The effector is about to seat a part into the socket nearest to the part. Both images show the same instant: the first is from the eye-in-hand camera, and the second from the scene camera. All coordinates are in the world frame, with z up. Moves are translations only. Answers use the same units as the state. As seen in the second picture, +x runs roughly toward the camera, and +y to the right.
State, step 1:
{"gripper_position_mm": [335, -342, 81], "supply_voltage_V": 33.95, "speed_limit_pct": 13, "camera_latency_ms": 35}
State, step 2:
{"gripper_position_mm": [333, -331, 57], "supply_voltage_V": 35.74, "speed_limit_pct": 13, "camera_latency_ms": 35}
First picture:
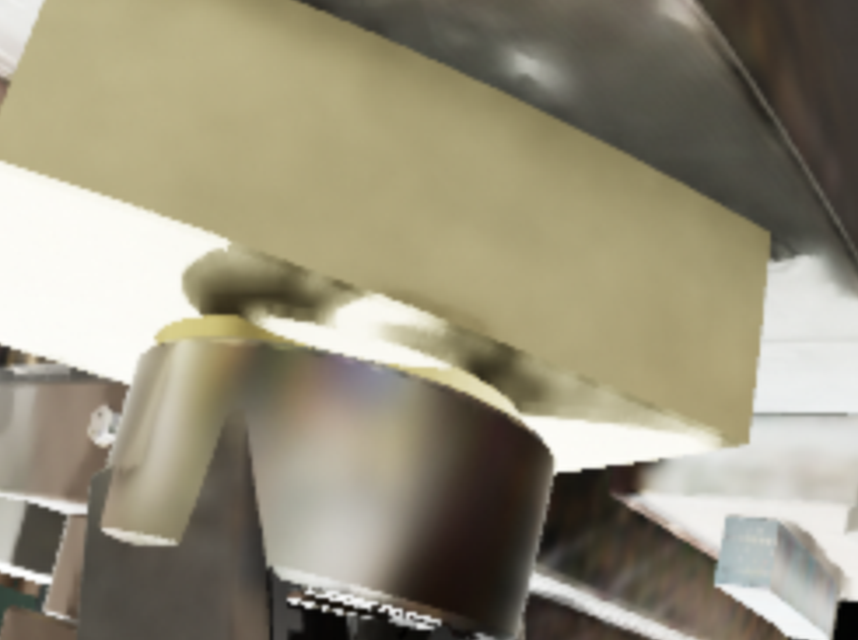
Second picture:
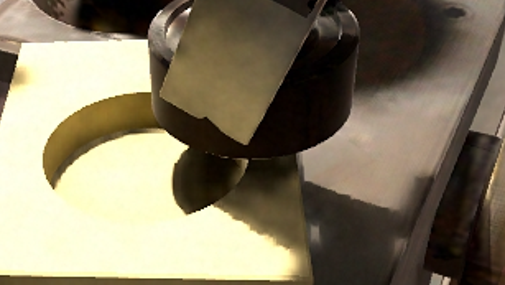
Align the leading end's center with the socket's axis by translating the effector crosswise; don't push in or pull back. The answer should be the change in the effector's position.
[8, -27, 0]
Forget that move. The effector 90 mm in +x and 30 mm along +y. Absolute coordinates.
[423, -301, 57]
